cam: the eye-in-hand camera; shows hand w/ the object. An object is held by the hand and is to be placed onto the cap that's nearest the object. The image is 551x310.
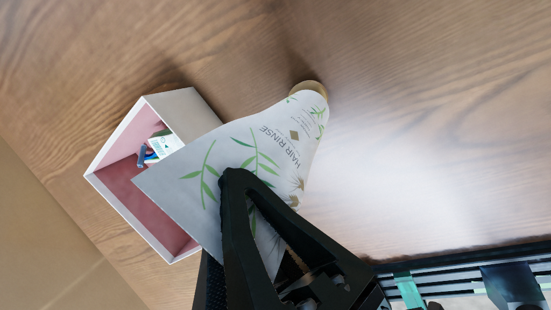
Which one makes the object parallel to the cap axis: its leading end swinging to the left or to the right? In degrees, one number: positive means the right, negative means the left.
-4
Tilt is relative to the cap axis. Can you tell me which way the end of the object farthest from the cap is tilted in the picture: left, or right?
Left
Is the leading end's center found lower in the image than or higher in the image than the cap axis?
lower
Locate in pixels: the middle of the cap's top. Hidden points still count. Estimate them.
(306, 102)
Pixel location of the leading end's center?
(307, 112)
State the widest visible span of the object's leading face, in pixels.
44 px
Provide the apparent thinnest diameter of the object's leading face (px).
42 px
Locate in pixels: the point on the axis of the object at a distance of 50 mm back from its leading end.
(294, 128)
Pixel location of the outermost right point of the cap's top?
(327, 103)
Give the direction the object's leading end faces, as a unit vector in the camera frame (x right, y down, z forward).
[0.35, -0.45, 0.82]
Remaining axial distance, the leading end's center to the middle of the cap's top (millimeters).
Unclear when looking along the axis: roughly 4 to 32 mm. A side view would help.
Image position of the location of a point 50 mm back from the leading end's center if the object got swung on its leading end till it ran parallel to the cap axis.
(298, 124)
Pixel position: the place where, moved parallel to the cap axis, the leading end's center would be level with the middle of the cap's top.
(309, 108)
